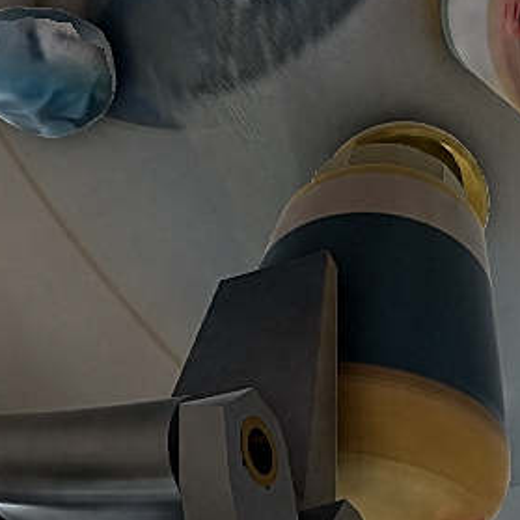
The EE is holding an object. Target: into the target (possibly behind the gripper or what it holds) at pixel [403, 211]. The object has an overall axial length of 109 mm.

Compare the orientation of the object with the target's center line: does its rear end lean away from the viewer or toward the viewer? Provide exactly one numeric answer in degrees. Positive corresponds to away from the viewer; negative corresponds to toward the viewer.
11
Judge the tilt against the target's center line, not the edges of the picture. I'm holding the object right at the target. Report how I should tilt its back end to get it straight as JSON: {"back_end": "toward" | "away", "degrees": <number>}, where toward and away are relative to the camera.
{"back_end": "toward", "degrees": 11}
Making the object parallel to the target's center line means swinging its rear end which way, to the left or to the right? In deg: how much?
right, 6°
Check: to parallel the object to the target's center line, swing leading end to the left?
yes
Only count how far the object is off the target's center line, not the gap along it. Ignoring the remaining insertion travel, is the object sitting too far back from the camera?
No.
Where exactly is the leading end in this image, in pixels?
[385, 213]
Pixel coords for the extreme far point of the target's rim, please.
[408, 280]
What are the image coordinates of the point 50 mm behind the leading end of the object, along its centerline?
[370, 320]
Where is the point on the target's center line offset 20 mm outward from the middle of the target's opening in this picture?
[406, 234]
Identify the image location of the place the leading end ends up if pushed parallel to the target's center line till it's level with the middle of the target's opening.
[385, 200]
